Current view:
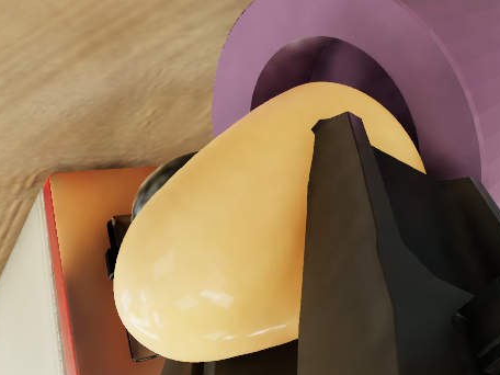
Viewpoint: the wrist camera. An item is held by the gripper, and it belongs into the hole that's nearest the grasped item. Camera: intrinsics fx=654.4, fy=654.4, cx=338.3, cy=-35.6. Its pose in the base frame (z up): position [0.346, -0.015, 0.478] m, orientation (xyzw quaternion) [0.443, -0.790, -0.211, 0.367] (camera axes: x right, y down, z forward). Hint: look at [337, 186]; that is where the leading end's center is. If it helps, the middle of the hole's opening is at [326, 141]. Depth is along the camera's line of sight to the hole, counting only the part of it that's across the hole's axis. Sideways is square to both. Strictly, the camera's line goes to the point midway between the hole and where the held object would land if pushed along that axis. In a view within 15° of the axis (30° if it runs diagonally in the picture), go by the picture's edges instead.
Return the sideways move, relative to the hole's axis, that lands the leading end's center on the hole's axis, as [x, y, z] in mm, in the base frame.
[3.5, -1.0, -6.9]
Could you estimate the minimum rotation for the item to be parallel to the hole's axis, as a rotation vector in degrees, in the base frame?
[-2, 1, 4]
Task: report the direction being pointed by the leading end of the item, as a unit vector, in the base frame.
[-0.82, -0.45, -0.35]
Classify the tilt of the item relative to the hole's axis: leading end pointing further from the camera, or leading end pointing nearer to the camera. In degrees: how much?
5 degrees further
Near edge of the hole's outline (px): [404, 99]
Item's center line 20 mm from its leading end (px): [266, 228]
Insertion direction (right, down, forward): [0.59, -0.05, 0.81]
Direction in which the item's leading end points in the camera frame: [0.52, -0.02, 0.85]
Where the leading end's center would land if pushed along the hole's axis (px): [343, 183]
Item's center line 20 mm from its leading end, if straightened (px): [258, 230]
